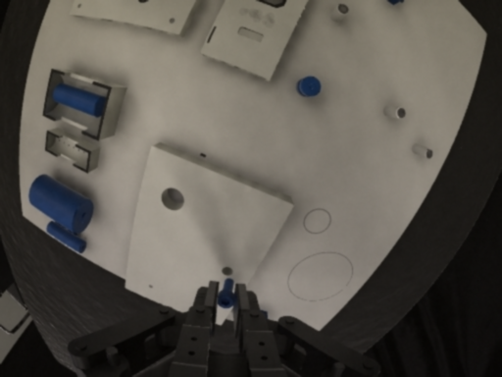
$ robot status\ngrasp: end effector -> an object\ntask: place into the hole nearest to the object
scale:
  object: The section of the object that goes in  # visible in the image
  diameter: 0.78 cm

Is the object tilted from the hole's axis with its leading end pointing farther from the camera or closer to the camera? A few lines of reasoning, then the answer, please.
If it were straight, the object would be seen about 45° from end-on
It's seen about 34° from end-on
Its rear end leans 45 - 34 = 11° closer to the camera, so its leading end points farther from the camera
=> farther
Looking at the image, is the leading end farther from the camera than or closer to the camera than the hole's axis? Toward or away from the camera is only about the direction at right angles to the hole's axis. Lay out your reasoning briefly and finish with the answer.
Leading end at (229, 281), hole at (227, 271)
Gap along the axis ≈ 5.3 mm
Pushed straight in, it lands at (230, 277)
Its miss has a component of 5.5 px farther from the camera
Scale that way ≈ 0.89 px/mm
Offset = 5.5 / 0.89 = 6.2 mm
=> farther
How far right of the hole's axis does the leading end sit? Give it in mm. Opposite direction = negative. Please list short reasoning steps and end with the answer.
Leading end at (229, 281), hole at (227, 271)
Gap along the axis ≈ 5.3 mm
Pushed straight in, it lands at (230, 277)
Its miss has a component of 3.5 px right
Scale that way ≈ 1.24 px/mm
Offset = 3.5 / 1.24 = 2.8 mm
=> 2.8
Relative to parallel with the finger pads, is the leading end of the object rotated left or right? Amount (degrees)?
5° right
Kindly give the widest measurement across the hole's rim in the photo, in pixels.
11
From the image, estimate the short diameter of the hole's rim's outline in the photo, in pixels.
8
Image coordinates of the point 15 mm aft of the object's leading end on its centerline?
(227, 292)
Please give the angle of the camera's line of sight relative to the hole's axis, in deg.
42
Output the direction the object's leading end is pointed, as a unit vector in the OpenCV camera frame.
[0.03, -0.18, 0.98]
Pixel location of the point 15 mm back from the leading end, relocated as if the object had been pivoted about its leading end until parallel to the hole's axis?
(227, 295)
